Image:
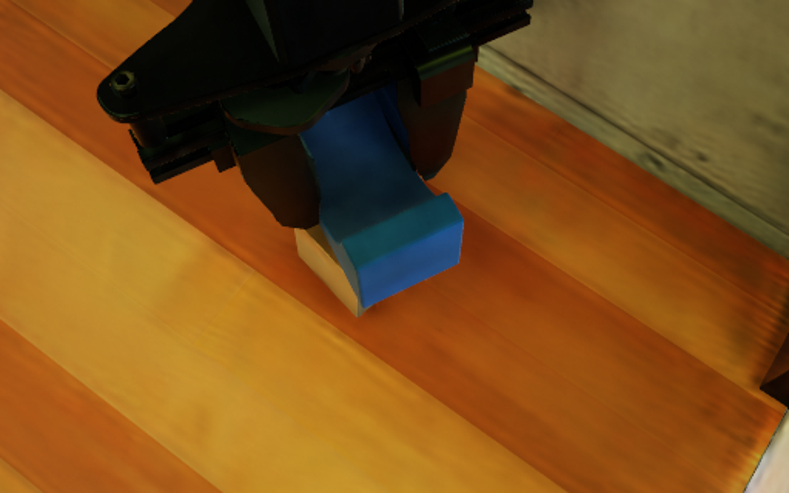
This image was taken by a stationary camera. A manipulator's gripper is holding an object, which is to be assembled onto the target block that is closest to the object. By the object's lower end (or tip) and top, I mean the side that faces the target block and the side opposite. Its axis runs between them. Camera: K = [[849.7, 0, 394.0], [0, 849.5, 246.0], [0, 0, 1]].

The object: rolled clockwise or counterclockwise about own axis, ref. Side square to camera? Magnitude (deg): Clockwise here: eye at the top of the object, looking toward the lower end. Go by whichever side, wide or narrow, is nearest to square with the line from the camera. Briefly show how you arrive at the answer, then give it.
Across its lower end, its midline runs from (317, 220) to (410, 178)
Square to the camera, that would run from (312, 204) to (416, 193)
So it's rolled about 20° counterclockwise
Final answer: Counterclockwise, 20°

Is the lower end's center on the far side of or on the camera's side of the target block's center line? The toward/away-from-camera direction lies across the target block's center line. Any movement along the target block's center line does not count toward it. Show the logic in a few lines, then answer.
Lower end at (364, 199), target block at (361, 221)
Gap along the axis ≈ 9.2 mm
Pushed straight on, it lands at (364, 212)
Its miss has a component of 8.4 px away from the camera
Scale that way ≈ 3.09 px/mm
Offset = 8.4 / 3.09 = 2.7 mm
Final answer: Far side

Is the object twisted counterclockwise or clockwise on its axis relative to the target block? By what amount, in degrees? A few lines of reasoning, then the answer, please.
Across its lower end, its midline runs from (317, 220) to (410, 178)
Matched to the target block, that would run from (324, 231) to (402, 168)
So it's rolled about 16° clockwise
Final answer: Clockwise, 16°

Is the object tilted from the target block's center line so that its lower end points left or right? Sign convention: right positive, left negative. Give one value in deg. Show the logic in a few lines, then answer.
Lower end at (364, 199)
20 mm back along its center line: (360, 165)
If it were straight, that would be at (365, 166)
The difference has a component of 4.4 px left
At about 3.79 px/mm, that's 4.4 / 3.79 = 1.2 mm
Its top leans asin(1.2 / 20) = 3° that way, so its lower end points right
Final answer: +3

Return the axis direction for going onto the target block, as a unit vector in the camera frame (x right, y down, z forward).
[-0.04, 0.38, 0.92]
